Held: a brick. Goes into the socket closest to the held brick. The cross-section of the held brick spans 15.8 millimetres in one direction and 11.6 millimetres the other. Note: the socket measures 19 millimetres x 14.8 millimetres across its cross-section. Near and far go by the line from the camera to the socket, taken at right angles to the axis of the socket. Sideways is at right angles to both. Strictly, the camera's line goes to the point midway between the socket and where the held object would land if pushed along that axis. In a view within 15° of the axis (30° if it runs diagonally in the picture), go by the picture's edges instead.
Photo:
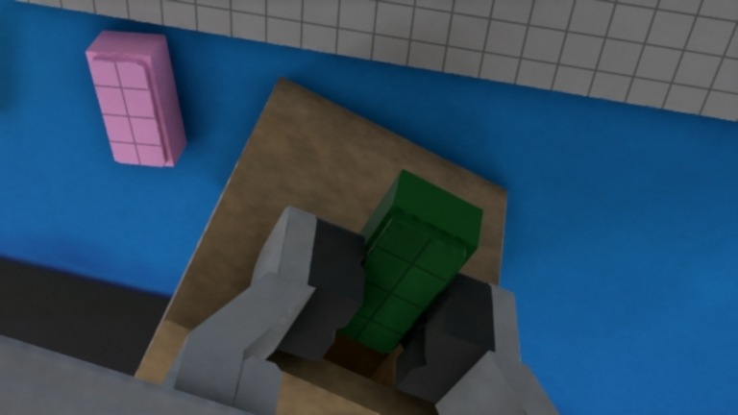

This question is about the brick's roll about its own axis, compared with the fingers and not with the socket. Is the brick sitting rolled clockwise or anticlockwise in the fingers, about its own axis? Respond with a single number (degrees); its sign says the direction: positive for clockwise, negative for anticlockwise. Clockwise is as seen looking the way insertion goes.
8
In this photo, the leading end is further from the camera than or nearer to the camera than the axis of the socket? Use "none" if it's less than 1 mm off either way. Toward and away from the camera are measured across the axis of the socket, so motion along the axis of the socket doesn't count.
none
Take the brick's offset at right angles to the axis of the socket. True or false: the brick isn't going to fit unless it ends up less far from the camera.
True
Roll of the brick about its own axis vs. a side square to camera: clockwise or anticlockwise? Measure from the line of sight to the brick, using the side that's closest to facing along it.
Anticlockwise
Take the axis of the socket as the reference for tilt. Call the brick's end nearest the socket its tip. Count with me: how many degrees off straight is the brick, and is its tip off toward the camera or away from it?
2 degrees, toward the camera.
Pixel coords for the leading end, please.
[357, 321]
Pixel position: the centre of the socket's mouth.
[359, 340]
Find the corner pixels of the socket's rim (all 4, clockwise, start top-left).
[322, 291], [409, 331], [397, 392], [304, 350]
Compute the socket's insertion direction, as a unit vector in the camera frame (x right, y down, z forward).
[-0.43, 0.63, 0.65]
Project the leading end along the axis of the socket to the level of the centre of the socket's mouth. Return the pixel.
[350, 330]
